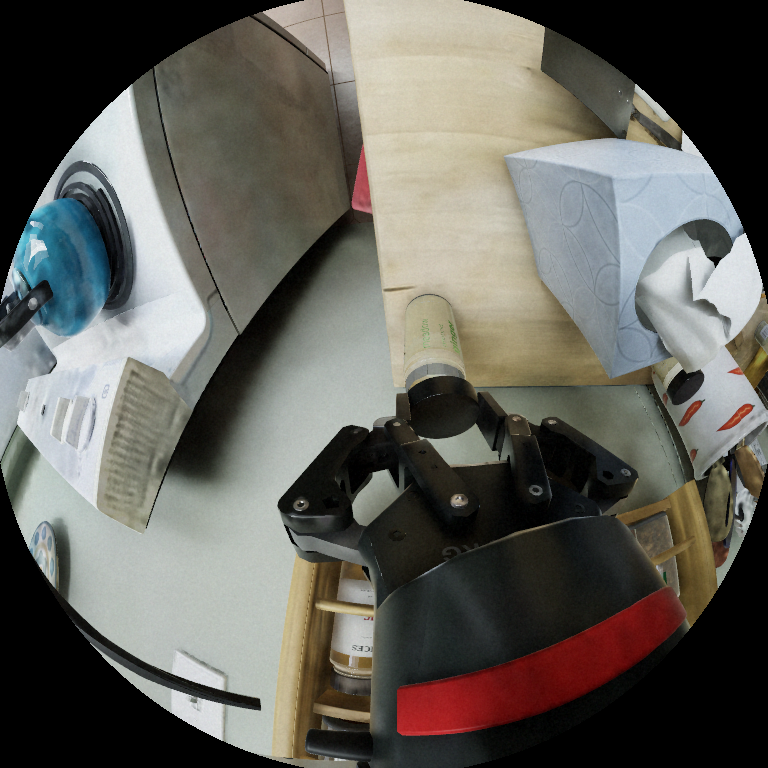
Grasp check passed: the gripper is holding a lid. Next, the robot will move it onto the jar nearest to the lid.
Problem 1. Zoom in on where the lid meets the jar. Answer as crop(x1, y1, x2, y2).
crop(400, 340, 510, 450)
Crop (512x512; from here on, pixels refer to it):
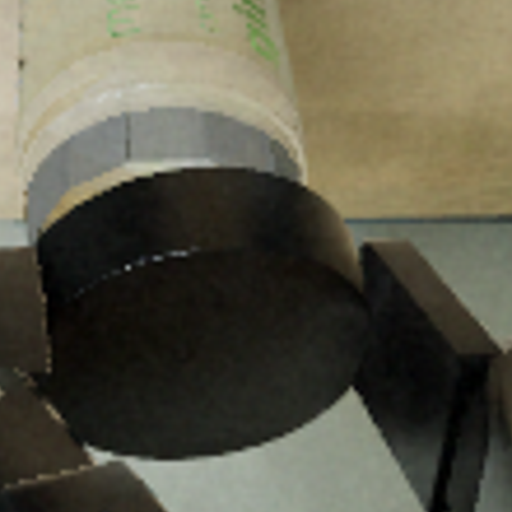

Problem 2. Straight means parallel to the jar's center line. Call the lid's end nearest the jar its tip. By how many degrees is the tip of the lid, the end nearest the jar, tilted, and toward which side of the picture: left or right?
4° to the left

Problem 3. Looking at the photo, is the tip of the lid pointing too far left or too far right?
It's pointing too far left.

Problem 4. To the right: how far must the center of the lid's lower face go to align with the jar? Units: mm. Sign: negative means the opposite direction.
-2.7

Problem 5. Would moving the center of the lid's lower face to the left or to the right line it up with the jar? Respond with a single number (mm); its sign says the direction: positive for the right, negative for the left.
-2.7

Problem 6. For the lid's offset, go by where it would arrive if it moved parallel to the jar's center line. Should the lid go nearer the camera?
No
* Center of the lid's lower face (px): (188, 287)
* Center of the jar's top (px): (167, 252)
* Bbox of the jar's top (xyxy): [27, 152, 307, 335]
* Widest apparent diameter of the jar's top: 282 px
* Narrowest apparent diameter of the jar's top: 182 px
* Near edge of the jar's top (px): (159, 151)
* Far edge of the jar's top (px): (173, 336)
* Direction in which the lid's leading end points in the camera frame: [0.01, -0.72, 0.69]
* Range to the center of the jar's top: 18.8 cm
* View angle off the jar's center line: 50°
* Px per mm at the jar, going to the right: 6.7
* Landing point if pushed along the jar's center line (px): (184, 235)
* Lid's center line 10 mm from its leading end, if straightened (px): (191, 344)
